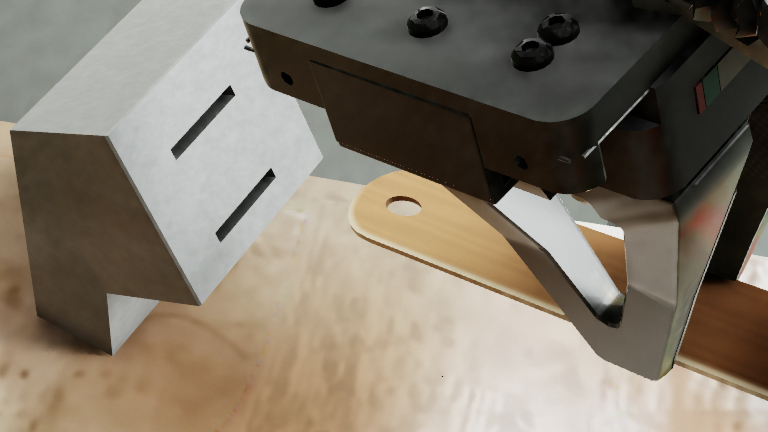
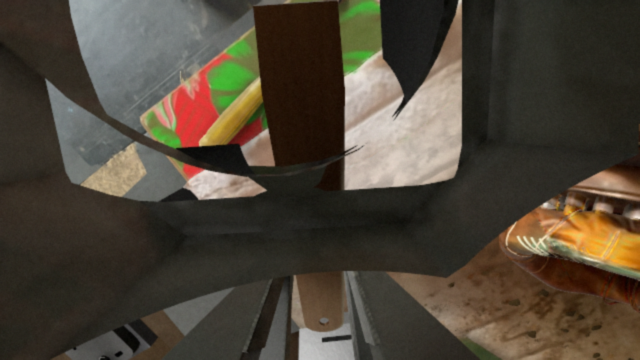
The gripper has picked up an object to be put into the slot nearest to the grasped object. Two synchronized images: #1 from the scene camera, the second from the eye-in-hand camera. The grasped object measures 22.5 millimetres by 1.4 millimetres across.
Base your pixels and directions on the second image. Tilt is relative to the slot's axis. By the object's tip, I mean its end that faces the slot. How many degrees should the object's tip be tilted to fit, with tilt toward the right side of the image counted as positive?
10°
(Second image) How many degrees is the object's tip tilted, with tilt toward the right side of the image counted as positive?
-10°
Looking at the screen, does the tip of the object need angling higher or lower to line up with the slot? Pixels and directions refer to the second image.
Higher
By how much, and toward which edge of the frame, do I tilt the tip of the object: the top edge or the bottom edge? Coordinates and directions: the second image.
7° toward the top edge
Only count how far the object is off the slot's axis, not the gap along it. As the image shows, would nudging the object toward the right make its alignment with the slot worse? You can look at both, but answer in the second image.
No
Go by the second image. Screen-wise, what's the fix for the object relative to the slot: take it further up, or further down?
Take it further up on the screen.
